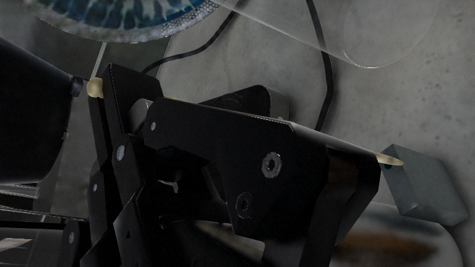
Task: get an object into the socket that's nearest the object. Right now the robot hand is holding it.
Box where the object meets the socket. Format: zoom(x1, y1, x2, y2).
zoom(350, 110, 450, 210)
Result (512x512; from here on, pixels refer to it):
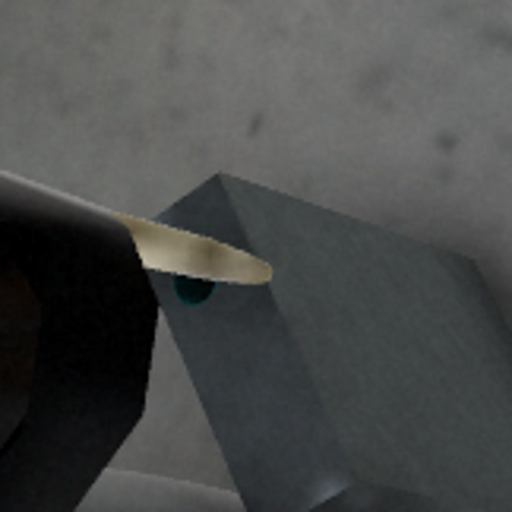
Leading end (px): [266, 273]
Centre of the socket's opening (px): [195, 280]
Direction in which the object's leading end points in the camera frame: [0.73, 0.16, 0.67]
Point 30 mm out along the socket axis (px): [48, 236]
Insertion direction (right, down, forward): [0.80, 0.23, 0.55]
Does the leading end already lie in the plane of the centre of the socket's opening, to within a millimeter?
Yes
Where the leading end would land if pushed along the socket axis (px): [269, 274]
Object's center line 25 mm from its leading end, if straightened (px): [144, 235]
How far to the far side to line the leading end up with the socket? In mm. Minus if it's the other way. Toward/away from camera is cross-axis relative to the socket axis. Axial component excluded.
10.9
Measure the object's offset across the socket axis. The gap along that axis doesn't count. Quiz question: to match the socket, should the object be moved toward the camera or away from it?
Away from it
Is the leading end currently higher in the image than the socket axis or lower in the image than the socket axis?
Higher
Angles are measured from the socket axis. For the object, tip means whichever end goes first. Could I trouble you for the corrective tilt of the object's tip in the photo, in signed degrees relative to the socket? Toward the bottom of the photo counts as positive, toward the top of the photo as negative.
+2°
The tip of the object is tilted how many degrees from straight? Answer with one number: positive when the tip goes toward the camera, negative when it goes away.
-8°
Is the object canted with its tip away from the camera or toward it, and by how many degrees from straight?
Tip away from the camera, 8°
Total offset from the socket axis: 11.5 mm
